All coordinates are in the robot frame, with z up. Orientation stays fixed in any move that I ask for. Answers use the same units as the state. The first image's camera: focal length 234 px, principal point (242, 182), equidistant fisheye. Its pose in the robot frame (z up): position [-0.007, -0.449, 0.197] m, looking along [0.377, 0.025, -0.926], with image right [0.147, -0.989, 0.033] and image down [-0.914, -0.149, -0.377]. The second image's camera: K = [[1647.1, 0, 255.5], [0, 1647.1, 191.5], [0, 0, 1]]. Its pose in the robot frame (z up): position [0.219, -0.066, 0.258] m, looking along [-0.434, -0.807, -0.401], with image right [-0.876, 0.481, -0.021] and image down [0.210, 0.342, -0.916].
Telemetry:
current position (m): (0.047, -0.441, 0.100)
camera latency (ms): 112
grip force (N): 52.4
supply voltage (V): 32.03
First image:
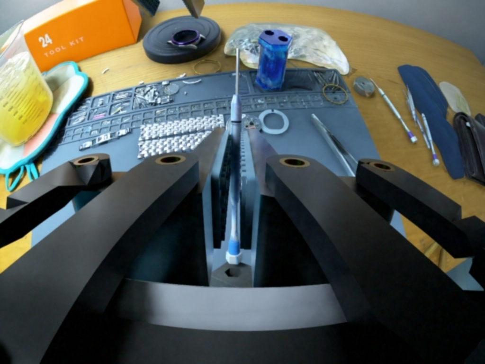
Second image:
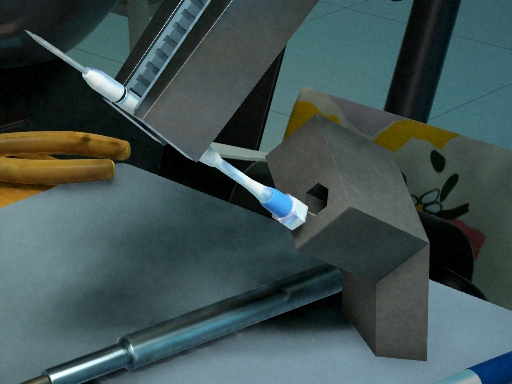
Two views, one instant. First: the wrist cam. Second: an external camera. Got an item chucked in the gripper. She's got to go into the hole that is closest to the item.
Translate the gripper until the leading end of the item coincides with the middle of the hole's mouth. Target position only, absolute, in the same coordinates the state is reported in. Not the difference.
(0.040, -0.442, 0.103)

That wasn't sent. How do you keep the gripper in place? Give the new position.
(0.047, -0.441, 0.100)
